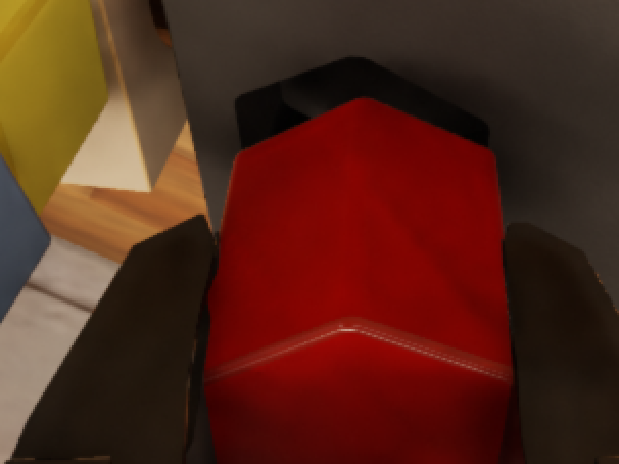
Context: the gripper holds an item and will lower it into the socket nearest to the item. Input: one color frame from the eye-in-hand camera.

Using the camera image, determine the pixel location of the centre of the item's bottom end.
[367, 202]

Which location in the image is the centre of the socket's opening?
[362, 162]

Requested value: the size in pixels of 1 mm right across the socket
6.3

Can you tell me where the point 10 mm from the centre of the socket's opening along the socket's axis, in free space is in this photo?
[351, 209]

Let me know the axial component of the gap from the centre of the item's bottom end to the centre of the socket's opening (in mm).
9

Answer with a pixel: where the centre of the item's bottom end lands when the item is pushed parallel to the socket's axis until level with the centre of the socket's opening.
[377, 161]

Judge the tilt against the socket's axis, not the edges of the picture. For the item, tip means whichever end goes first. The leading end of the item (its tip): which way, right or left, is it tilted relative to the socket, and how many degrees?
Left, 9°

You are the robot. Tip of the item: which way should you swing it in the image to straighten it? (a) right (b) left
a

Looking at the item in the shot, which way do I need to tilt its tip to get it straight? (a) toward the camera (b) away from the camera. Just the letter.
a

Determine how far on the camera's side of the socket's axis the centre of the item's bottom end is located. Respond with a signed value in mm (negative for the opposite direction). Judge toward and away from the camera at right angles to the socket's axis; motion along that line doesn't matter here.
1

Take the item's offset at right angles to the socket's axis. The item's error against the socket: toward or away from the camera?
Toward
